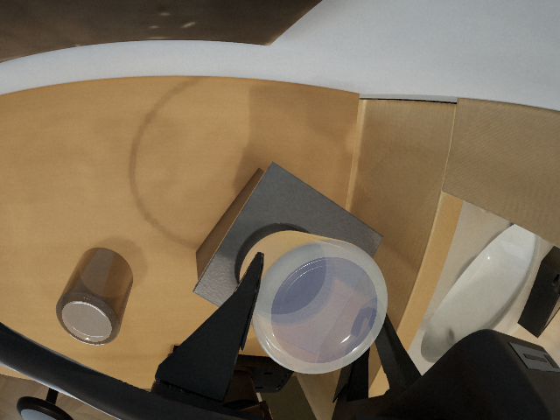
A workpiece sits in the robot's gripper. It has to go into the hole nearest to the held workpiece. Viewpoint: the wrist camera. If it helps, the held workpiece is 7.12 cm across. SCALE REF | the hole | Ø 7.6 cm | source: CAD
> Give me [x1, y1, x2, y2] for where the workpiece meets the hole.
[200, 210, 360, 370]
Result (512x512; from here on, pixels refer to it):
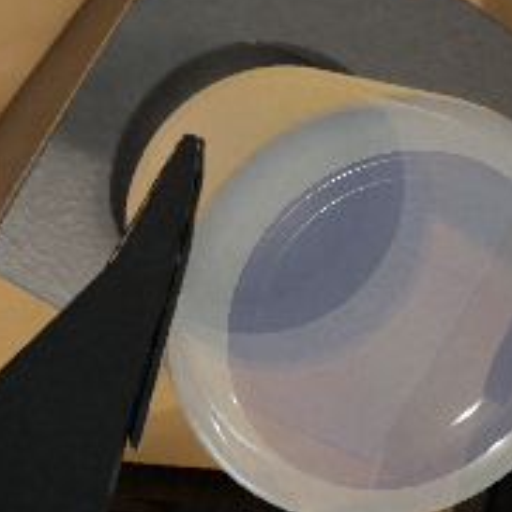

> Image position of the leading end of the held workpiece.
[285, 223]

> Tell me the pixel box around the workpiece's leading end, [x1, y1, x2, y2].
[126, 66, 434, 371]

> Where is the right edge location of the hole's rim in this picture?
[404, 184]

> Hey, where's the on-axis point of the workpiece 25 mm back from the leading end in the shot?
[312, 247]

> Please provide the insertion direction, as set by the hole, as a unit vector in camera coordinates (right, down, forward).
[-0.19, 0.06, 0.98]

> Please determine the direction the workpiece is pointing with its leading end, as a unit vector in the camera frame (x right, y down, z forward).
[-0.18, 0.06, 0.98]

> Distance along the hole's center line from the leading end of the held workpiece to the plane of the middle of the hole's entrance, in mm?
Can't tell exactly when looking along the axis: about 18 to 41 mm. A look from the side would settle it.

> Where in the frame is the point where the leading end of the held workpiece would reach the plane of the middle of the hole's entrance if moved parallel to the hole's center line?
[262, 204]

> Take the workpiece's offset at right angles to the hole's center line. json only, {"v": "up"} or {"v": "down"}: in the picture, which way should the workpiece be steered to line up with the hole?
{"v": "up"}

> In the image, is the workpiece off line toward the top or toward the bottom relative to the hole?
Toward the bottom

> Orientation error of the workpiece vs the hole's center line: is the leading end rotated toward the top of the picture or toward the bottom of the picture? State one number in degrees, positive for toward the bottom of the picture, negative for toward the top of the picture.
0
